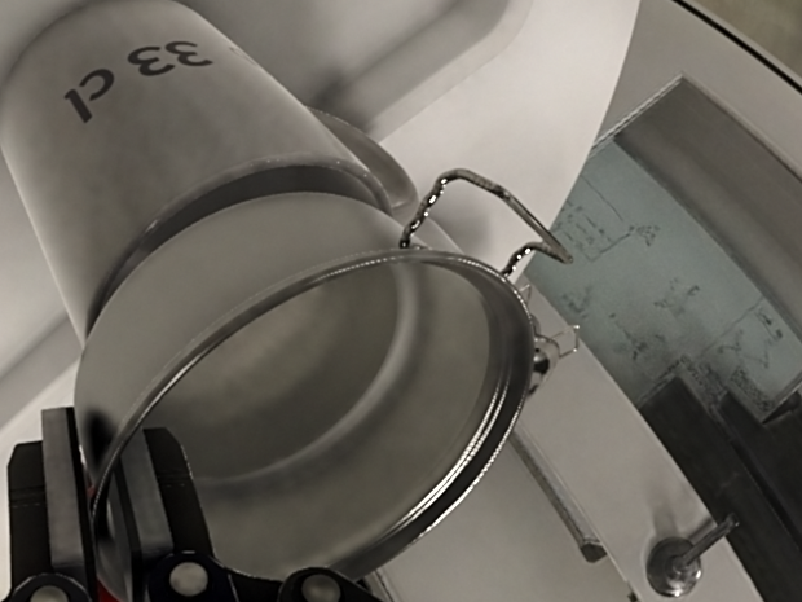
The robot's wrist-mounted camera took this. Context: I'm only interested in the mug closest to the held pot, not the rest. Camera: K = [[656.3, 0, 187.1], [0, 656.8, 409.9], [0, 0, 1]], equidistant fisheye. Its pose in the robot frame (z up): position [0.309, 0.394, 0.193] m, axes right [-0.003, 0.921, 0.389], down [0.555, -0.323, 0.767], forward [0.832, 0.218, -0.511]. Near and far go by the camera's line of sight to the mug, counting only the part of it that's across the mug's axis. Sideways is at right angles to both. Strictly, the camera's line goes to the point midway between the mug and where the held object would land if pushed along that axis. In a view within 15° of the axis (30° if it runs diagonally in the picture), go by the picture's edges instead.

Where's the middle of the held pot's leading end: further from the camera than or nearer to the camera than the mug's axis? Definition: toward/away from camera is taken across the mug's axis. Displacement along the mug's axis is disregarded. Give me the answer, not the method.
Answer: further

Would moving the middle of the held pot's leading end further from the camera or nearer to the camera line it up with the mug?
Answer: nearer

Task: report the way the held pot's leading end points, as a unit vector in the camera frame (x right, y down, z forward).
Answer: [-0.35, -0.65, 0.68]

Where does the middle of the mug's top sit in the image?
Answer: (252,301)

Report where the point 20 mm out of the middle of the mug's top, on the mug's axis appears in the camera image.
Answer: (292,364)

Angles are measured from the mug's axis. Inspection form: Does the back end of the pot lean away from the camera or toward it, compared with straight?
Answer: The back end leans 12° toward the camera.

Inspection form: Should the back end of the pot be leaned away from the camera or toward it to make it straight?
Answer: The back end should be leaned 12° away from the camera.

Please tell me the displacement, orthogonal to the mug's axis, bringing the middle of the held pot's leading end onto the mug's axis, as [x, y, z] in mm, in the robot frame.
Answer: [-7.6, 3.5, 0.0]

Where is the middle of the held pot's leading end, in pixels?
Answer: (258,361)

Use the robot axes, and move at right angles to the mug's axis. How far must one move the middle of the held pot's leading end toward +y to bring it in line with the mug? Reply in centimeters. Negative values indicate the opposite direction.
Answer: +0.35

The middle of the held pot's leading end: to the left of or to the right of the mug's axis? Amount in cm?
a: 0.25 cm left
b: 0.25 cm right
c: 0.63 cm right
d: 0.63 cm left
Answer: d

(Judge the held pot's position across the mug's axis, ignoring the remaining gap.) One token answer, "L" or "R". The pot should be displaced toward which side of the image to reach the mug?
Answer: R

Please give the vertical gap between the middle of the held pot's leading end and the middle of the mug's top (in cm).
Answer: 1.15 cm

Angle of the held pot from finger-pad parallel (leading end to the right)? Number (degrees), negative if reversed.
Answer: -8

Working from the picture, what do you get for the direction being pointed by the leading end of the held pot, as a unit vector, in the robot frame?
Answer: [0.20, 0.04, -0.98]

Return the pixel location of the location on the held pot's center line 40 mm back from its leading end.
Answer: (343,486)

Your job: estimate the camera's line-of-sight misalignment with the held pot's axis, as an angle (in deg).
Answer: 47 degrees

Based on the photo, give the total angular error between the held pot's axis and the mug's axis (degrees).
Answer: 12 degrees
